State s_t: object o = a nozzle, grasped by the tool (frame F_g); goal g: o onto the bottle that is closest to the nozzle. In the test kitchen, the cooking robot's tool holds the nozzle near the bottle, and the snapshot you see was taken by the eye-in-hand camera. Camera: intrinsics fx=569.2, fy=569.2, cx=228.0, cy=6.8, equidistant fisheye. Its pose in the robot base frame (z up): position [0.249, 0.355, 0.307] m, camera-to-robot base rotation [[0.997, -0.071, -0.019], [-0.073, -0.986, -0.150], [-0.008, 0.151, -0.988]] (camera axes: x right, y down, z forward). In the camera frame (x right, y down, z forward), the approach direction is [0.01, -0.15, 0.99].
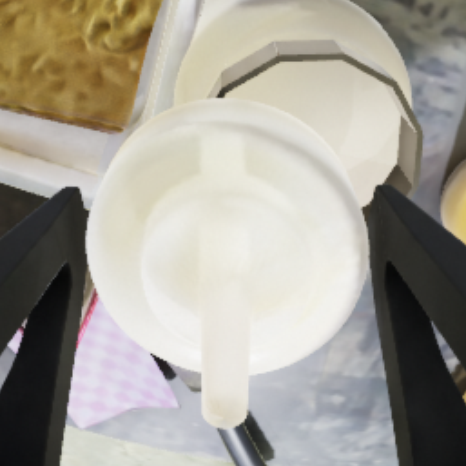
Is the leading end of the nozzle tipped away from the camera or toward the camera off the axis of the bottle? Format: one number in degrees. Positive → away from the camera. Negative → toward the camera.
3.0

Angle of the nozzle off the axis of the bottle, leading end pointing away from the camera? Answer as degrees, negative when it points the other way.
3.0

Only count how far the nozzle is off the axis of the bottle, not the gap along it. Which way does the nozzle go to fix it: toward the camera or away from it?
Toward the camera, 9 mm.

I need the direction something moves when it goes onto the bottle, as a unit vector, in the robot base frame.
[0.00, 0.00, -1.00]

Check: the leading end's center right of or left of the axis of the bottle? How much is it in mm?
18 mm left

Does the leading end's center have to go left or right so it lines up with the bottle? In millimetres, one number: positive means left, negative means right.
-18

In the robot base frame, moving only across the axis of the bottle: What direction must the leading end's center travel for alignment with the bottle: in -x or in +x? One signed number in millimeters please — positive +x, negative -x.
18

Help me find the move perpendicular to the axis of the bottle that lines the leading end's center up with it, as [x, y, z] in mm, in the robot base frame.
[17.7, 10.2, 0.0]

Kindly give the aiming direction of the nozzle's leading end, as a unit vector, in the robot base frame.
[0.00, -0.05, -1.00]
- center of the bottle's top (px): [309, 167]
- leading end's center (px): [227, 226]
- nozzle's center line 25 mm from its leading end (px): [226, 294]
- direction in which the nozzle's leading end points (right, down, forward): [0.01, -0.10, 0.99]
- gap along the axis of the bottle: 5 mm
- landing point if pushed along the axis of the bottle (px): [227, 216]
